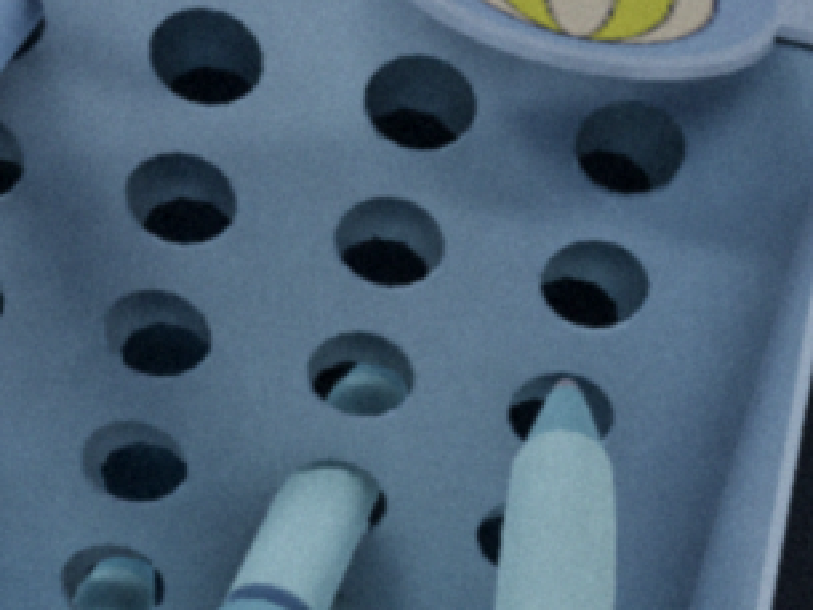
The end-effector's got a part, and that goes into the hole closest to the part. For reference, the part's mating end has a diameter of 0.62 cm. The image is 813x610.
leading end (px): (566, 387)
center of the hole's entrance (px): (594, 286)
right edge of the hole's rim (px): (649, 289)
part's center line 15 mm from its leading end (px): (562, 479)
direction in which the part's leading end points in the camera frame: [-0.04, -0.48, 0.88]
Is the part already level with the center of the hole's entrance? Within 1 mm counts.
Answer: no
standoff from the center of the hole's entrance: 25 mm
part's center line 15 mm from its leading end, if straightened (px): (560, 477)
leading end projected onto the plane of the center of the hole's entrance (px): (575, 254)
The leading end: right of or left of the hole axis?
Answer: left
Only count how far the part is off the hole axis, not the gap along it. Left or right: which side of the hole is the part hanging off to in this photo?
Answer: left
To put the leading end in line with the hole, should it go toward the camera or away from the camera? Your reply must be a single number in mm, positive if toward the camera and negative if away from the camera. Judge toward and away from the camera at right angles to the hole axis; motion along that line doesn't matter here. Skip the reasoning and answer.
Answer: -4
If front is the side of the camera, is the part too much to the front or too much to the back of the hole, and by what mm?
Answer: Too much to the front, 4 mm.
